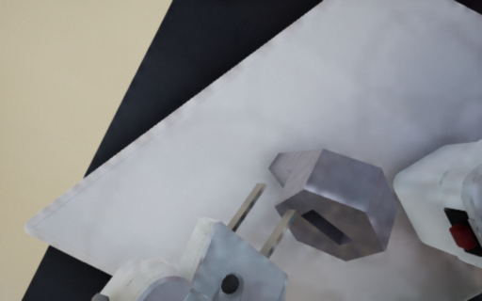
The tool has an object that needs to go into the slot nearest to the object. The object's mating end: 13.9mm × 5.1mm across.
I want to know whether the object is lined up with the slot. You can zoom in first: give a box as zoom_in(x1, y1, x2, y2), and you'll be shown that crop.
zoom_in(150, 41, 410, 301)
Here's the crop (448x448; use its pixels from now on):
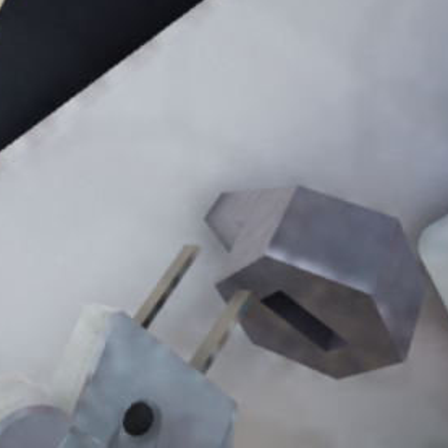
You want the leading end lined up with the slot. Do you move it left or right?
right
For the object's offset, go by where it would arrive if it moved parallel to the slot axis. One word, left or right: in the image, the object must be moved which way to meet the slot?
right
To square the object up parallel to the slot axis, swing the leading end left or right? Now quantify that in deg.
7.0° left
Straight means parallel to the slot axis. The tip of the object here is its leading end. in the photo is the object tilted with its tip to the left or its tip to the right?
right
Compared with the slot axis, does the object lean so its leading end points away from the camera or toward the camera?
toward
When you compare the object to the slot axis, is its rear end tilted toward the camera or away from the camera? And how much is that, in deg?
16.4° away
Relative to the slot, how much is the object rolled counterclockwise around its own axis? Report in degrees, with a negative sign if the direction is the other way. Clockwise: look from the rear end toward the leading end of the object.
-9.7
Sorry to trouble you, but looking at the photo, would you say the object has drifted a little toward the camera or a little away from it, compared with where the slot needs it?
toward
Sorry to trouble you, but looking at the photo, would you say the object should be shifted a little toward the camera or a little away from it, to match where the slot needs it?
away
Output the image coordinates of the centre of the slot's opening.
[304, 322]
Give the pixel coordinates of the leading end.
[220, 269]
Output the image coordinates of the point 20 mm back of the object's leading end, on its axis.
[152, 370]
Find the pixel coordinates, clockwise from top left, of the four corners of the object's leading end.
[184, 243], [197, 243], [256, 295], [241, 293]
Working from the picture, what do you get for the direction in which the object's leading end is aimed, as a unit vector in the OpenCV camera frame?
[0.57, -0.76, 0.30]
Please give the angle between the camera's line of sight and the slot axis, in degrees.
59.0
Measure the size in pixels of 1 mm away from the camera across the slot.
3.0
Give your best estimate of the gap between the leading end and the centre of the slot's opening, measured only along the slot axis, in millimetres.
1.5
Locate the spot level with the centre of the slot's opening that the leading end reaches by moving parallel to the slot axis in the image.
[224, 262]
